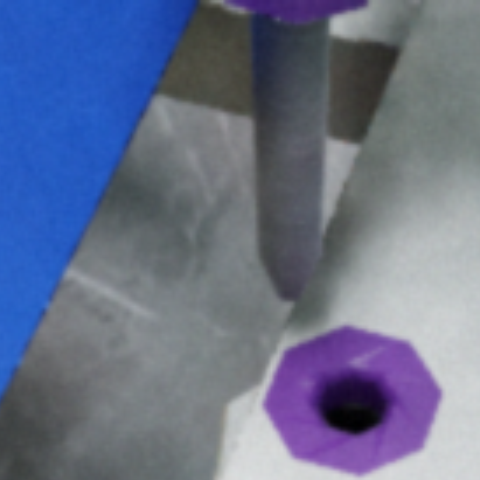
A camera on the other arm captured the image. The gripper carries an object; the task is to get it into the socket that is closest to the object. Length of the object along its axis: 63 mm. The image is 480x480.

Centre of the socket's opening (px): x=352, y=399
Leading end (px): x=289, y=293
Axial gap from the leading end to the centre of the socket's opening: 6.1 mm
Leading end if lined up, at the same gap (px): x=352, y=354
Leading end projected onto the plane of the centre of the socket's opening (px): x=293, y=341
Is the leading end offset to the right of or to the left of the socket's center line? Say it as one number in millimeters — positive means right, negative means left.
-5.7
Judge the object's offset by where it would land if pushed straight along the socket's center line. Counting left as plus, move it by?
-5.7 mm
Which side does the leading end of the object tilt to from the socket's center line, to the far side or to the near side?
Near side
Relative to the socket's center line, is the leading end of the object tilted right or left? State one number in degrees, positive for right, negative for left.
-4
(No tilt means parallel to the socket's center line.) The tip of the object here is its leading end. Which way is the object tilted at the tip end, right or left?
Left
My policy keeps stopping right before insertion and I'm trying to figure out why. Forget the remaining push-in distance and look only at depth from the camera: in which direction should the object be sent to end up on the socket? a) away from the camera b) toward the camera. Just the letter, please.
b
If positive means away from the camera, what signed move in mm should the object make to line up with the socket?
-7.4 mm
